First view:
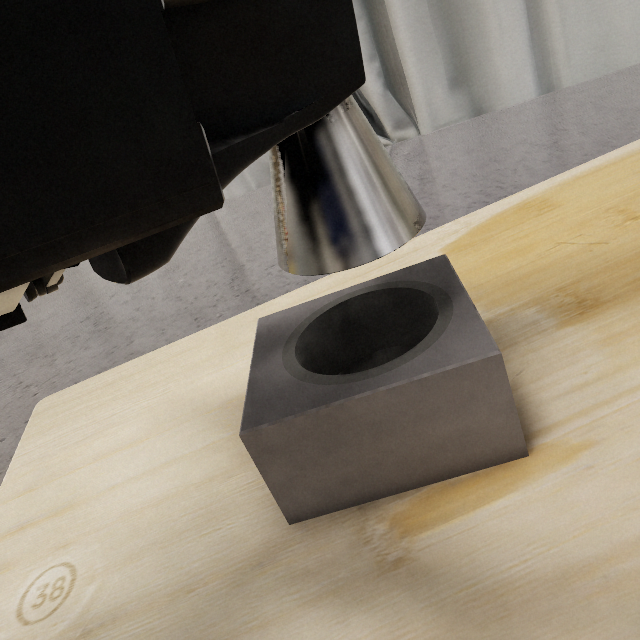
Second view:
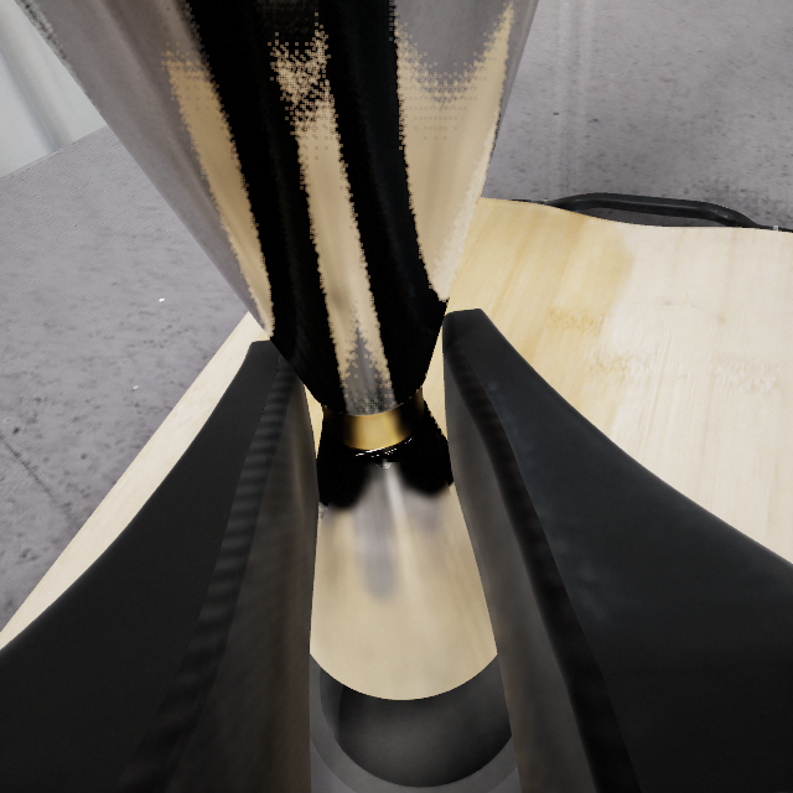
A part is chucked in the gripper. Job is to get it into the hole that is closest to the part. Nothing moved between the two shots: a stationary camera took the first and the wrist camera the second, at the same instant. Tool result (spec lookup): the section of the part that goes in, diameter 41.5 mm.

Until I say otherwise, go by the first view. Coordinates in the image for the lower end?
[350, 237]

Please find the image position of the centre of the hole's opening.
[364, 327]

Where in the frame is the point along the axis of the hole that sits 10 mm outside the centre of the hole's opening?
[353, 298]

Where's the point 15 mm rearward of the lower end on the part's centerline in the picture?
[333, 184]

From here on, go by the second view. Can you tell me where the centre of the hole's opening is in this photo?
[421, 671]

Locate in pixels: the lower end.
[405, 586]

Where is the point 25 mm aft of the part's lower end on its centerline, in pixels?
[391, 509]

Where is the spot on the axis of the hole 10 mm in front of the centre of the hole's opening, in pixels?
[416, 652]

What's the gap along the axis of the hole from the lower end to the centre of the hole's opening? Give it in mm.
25.7 mm

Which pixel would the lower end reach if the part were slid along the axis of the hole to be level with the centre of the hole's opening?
[419, 642]

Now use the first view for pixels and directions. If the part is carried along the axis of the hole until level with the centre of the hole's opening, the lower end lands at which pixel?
[379, 316]

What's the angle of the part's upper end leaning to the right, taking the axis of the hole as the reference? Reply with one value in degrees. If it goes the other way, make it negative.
1.9

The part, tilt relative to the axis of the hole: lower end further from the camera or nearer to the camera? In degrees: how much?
0.5° further

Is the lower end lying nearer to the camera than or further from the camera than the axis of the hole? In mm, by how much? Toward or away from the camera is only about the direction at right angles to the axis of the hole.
3.3 mm further

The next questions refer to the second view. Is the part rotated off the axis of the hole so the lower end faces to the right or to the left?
Left

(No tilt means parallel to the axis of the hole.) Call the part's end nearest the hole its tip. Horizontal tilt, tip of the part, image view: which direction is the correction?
Right
